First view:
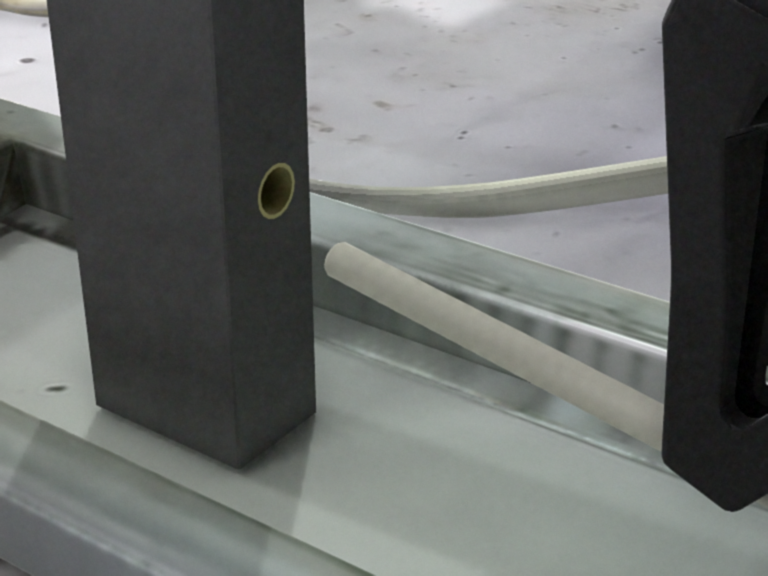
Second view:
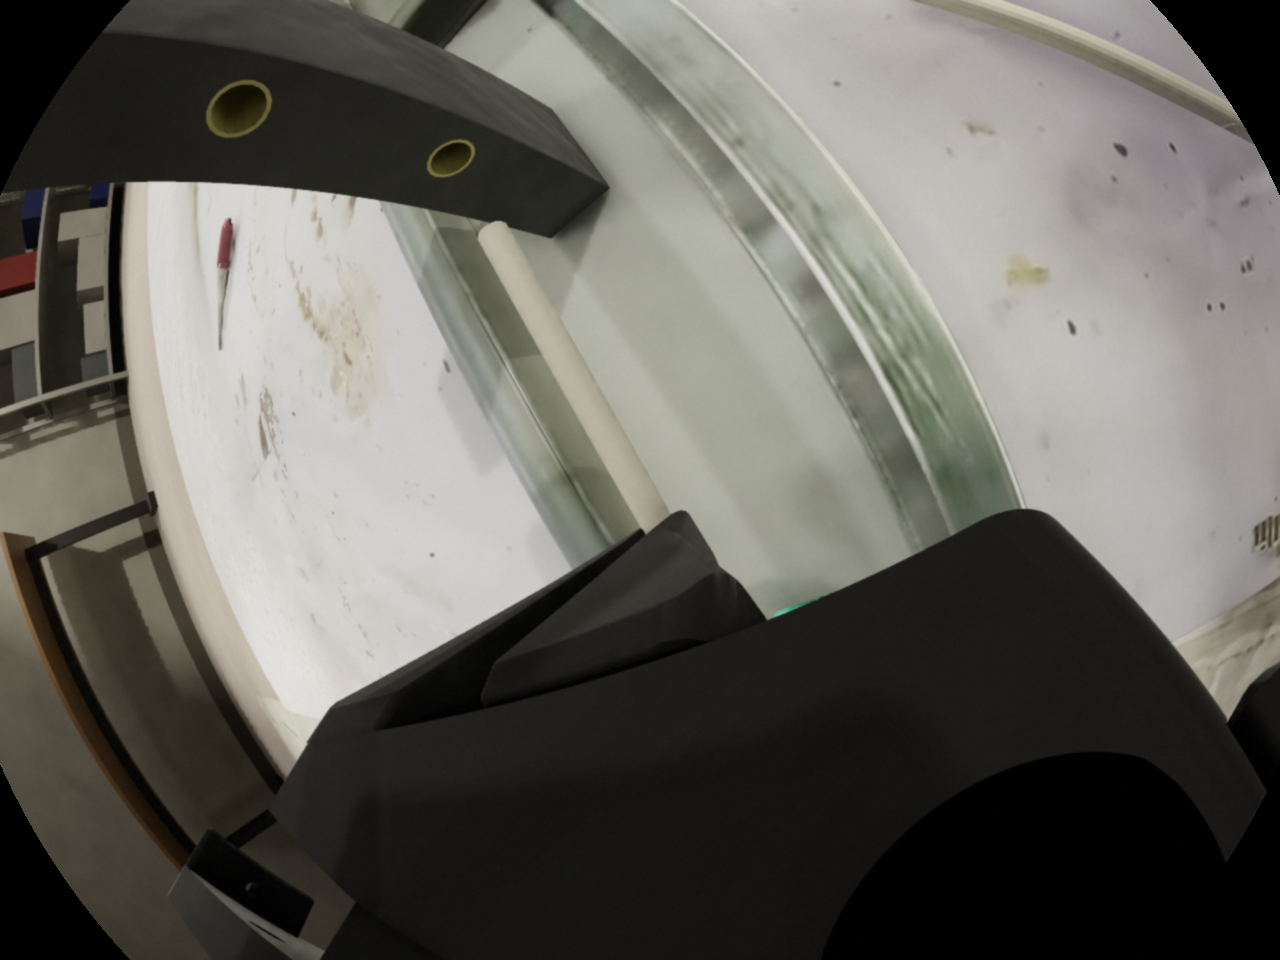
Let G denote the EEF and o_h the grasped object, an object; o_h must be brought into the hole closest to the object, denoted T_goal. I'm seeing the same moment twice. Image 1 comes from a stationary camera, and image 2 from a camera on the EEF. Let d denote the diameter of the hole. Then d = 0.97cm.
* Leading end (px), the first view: (335, 258)
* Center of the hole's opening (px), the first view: (276, 190)
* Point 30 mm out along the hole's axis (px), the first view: (402, 230)
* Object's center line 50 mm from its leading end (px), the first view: (553, 371)
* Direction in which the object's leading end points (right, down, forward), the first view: [-0.77, -0.40, 0.49]
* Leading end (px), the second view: (491, 229)
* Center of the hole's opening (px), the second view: (451, 158)
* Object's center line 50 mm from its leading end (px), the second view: (600, 422)
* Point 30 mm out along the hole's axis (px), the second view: (504, 253)
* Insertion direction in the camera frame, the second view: [-0.49, -0.87, -0.02]
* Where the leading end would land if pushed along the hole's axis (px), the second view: (462, 179)
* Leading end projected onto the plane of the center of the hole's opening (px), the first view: (264, 234)
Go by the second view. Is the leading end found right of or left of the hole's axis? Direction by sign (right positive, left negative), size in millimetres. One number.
0.0
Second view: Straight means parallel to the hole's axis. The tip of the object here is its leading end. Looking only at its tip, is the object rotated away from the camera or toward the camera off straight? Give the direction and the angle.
Toward the camera, 7.5°
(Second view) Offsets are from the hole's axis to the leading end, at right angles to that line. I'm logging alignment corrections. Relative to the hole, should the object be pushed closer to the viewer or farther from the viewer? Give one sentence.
It should be pushed closer to the viewer.
